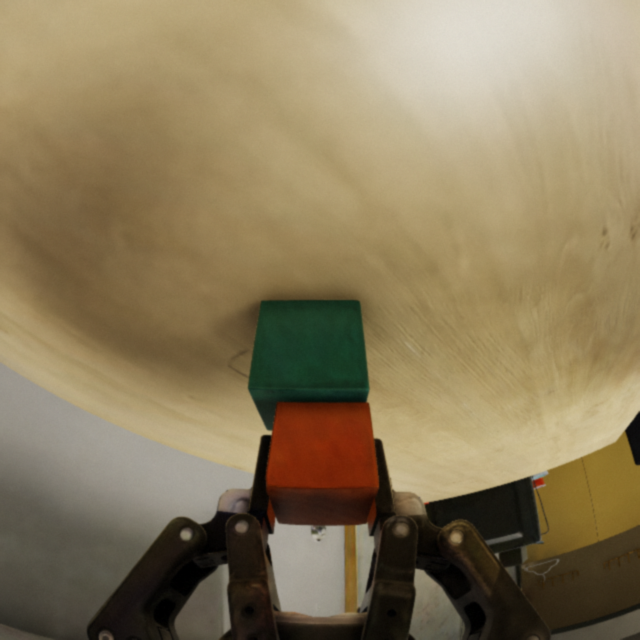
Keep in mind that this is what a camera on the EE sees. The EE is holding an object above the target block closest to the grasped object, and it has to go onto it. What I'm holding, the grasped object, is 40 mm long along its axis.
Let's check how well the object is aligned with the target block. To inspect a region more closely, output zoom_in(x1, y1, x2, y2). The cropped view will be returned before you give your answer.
zoom_in(240, 360, 520, 640)
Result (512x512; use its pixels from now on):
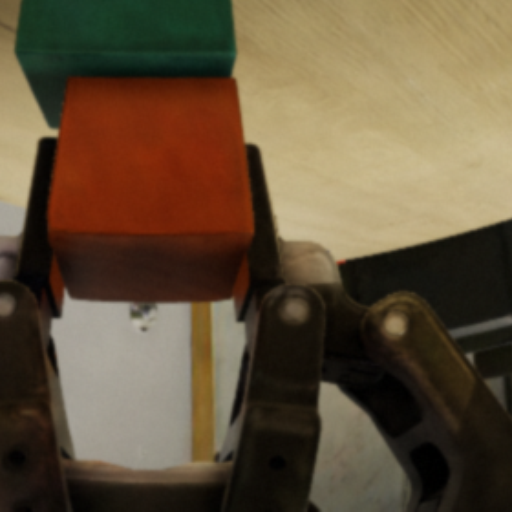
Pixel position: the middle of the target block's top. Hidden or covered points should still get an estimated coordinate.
(129, 100)
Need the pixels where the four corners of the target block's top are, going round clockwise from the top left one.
(11, 54), (239, 55), (218, 132), (48, 130)
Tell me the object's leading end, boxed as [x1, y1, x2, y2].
[66, 74, 237, 169]
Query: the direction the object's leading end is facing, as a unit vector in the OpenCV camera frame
[0.02, -0.54, 0.84]
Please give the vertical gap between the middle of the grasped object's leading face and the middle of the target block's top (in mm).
8 mm
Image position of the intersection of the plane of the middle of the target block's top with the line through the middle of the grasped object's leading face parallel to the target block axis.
(152, 100)
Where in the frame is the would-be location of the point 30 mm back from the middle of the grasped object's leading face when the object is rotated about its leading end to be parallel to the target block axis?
(151, 246)
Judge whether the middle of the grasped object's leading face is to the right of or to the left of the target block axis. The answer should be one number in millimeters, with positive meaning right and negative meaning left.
6
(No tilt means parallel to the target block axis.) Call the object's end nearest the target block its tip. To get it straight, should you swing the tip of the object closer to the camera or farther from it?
closer
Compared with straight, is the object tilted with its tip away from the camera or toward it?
It's tilted with its tip away from the camera.
